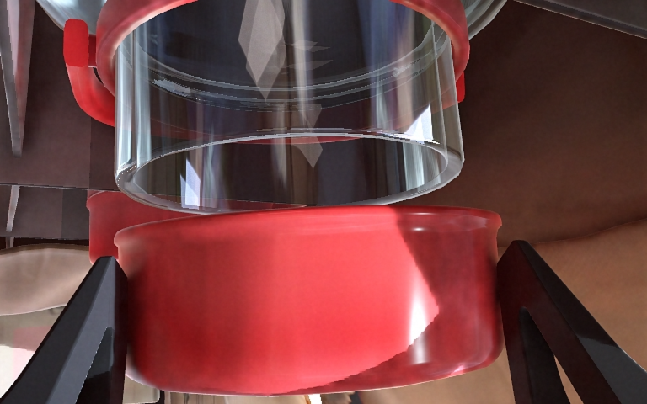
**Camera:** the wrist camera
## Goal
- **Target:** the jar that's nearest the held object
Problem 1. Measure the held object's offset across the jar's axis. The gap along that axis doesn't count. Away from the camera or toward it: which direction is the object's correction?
Toward the camera.
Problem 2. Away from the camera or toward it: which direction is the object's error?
Away from the camera.
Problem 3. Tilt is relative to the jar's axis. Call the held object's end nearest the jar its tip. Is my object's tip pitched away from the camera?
No.
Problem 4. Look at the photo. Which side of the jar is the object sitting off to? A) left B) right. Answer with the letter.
B
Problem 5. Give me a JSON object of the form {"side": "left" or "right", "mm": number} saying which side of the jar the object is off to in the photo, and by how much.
{"side": "right", "mm": 4.1}
